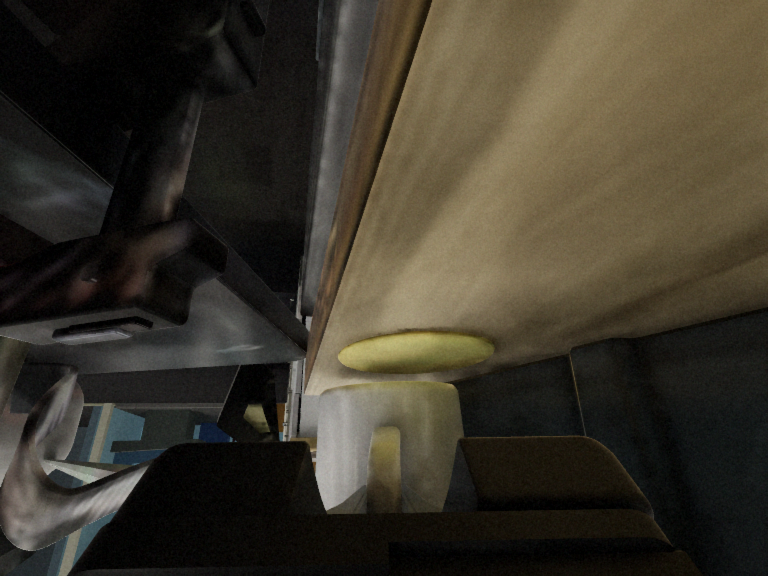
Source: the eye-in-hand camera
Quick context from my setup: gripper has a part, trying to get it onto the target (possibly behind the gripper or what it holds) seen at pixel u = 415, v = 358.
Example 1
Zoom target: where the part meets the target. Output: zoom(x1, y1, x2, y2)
zoom(200, 206, 570, 576)
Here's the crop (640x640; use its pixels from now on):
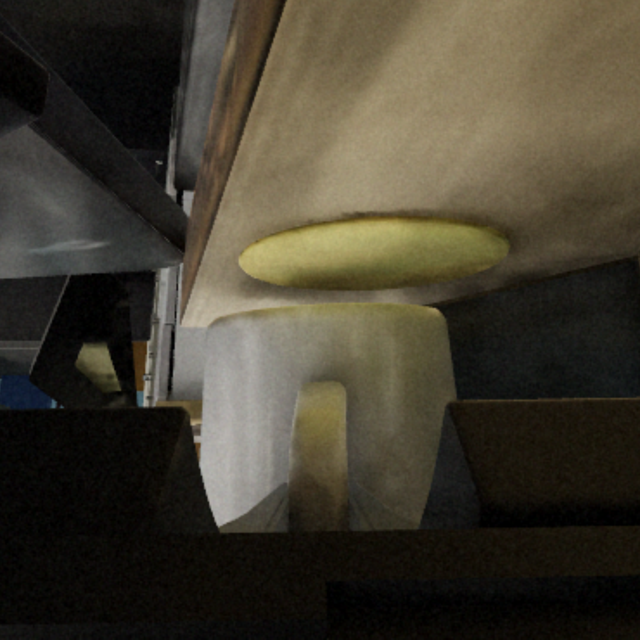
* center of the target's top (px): (372, 263)
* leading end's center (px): (325, 316)
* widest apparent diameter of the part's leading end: 231 px
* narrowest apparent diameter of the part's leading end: 24 px
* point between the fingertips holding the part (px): (315, 499)
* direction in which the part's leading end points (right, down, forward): [-0.04, -0.93, 0.36]
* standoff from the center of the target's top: 8.3 mm
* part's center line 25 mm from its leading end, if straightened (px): (329, 402)
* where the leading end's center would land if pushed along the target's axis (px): (324, 289)
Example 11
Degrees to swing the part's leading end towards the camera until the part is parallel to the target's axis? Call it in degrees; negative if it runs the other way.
-4
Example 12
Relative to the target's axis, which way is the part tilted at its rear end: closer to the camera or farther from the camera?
farther
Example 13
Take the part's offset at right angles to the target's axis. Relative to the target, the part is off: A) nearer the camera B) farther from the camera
B
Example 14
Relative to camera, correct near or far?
Near
